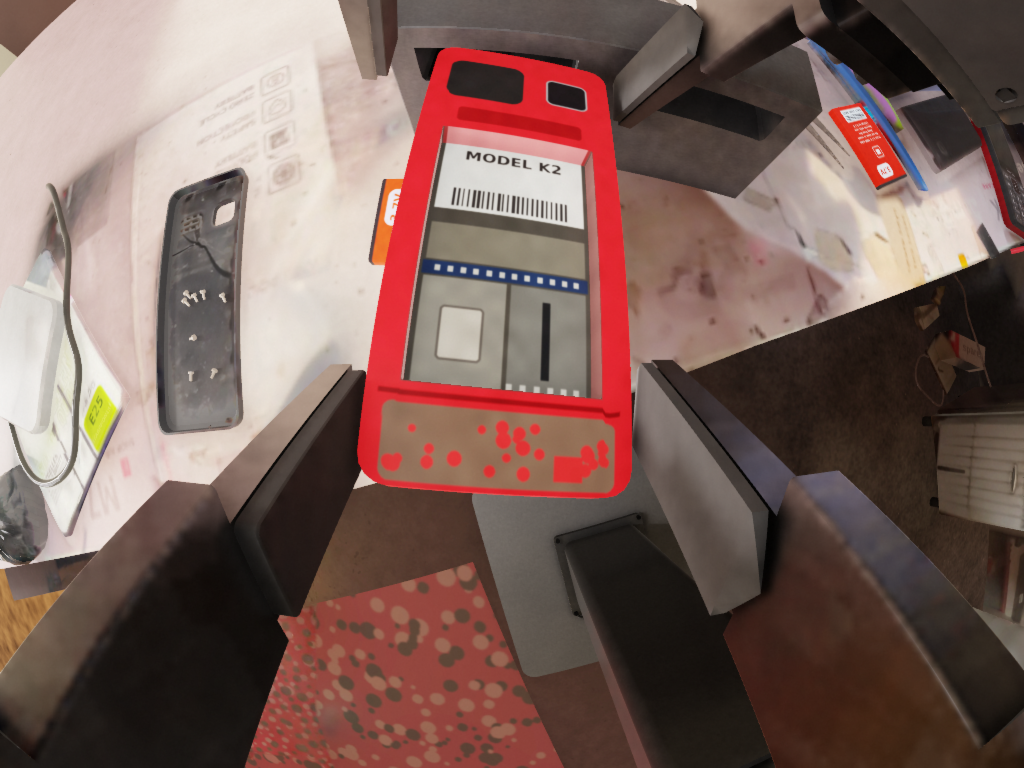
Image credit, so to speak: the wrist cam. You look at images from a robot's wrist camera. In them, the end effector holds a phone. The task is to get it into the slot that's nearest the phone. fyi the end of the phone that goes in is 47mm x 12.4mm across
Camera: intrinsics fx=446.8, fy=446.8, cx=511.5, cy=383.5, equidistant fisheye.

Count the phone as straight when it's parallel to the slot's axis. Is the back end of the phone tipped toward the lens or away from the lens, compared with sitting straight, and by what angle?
Toward the lens, 12.6°

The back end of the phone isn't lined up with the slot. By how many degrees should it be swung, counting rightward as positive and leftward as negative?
-3.7°

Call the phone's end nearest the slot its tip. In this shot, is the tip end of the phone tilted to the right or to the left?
It's tilted to the left.

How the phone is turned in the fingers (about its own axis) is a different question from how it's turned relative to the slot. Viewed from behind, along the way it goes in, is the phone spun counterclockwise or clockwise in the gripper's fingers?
clockwise

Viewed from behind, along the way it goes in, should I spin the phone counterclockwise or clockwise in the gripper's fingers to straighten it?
counterclockwise

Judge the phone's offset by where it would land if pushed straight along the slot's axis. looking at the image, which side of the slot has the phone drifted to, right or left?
right

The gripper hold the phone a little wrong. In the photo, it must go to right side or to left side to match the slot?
Left side

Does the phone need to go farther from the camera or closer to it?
Farther from the camera, by 11.4 mm.

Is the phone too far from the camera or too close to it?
Too close to the camera, by 11.4 mm.

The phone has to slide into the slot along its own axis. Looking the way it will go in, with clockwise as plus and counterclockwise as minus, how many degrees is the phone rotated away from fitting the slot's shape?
+10.0°

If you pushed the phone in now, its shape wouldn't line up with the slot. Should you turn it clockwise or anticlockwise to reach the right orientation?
Turn it anticlockwise.
